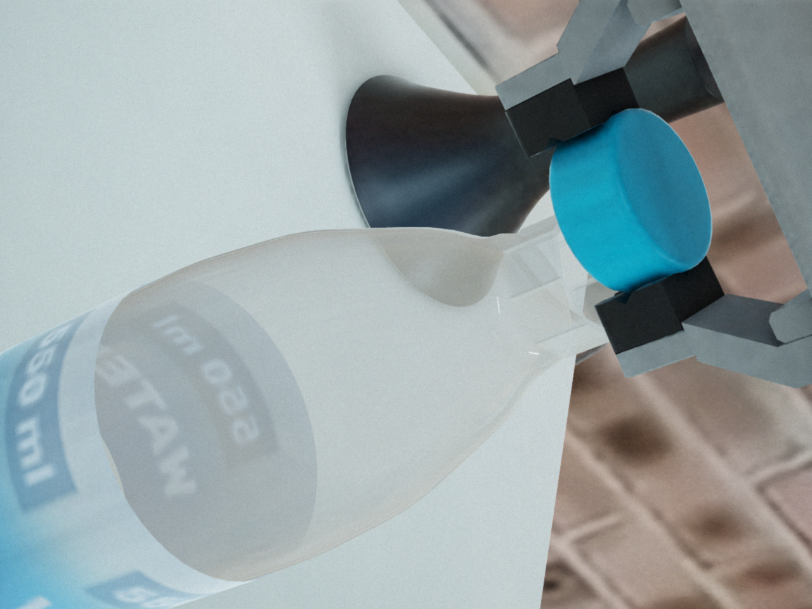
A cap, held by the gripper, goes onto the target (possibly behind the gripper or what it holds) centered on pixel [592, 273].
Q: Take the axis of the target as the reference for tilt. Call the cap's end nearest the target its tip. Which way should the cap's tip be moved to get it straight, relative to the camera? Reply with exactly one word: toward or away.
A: toward

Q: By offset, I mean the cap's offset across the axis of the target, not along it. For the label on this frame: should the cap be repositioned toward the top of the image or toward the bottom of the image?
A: Bottom

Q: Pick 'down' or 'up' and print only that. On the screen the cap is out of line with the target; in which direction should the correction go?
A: down

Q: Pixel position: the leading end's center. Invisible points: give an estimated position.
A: (598, 214)

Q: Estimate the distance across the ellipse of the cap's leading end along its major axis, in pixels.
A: 168 px

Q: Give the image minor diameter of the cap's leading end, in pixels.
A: 85 px

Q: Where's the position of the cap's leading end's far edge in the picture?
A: (637, 199)

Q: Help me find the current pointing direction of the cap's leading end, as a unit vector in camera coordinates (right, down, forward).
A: [-0.73, 0.31, 0.60]

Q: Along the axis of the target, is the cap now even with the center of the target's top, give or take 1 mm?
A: no

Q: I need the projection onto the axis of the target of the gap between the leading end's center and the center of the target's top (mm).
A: 5.0 mm

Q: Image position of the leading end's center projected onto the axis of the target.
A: (614, 264)

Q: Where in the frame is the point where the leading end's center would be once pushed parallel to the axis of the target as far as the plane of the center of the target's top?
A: (576, 224)

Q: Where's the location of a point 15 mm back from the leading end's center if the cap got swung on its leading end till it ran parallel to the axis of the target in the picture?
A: (668, 184)
